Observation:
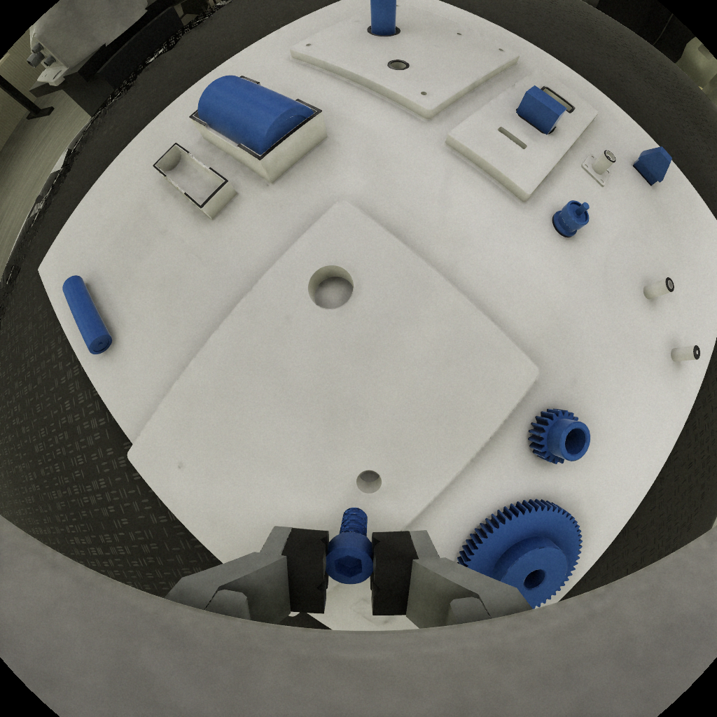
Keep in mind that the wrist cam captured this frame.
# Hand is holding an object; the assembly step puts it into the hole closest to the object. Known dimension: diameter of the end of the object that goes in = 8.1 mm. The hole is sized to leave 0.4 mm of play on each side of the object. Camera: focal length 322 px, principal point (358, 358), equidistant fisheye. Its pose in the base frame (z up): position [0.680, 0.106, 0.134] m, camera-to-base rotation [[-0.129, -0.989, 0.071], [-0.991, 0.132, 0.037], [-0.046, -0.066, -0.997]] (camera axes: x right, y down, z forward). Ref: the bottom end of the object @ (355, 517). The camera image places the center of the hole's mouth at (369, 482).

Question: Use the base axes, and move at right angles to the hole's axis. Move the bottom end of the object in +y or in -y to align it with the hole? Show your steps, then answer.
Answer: Move right ≈ 3.5 mm, along [-0.21, -0.98, 0.00]
Move away from the camera ≈ -8.5 mm, along [-0.98, 0.21, 0.00]
y: 3.5 × -0.98 + -8.5 × 0.21 = -5.2 mm
=> -y
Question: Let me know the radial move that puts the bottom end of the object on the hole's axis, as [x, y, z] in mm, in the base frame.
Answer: [7.5, -5.3, 0.0]
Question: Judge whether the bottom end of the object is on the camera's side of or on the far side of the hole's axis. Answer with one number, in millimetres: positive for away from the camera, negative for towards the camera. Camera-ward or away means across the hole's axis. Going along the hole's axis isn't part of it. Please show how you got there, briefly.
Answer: Leading end at (355, 517), hole at (369, 482)
Gap along the axis ≈ 14.1 mm
Pushed straight in, it lands at (357, 502)
Its miss has a component of 21.1 px away from the camera
Scale that way ≈ 2.49 px/mm
Offset = 21.1 / 2.49 = 8.5 mm
=> 8.5
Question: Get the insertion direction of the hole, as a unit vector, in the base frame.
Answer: [0.00, 0.00, -1.00]
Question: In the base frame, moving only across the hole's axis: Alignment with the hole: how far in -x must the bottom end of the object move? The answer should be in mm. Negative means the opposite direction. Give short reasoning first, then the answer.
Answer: Move right ≈ 3.5 mm, along [-0.21, -0.98, 0.00]
Move away from the camera ≈ -8.5 mm, along [-0.98, 0.21, 0.00]
x: 3.5 × -0.21 + -8.5 × -0.98 = 7.6 mm
=> -7.6
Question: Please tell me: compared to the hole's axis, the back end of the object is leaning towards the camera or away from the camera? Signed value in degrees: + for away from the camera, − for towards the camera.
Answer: 3
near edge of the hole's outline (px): (370, 470)
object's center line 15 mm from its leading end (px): (352, 540)
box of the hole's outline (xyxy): [356, 470, 381, 493]
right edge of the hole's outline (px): (381, 483)
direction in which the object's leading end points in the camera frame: [0.05, 0.01, 1.00]
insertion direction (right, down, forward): [0.05, 0.07, 1.00]
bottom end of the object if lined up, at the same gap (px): (368, 495)
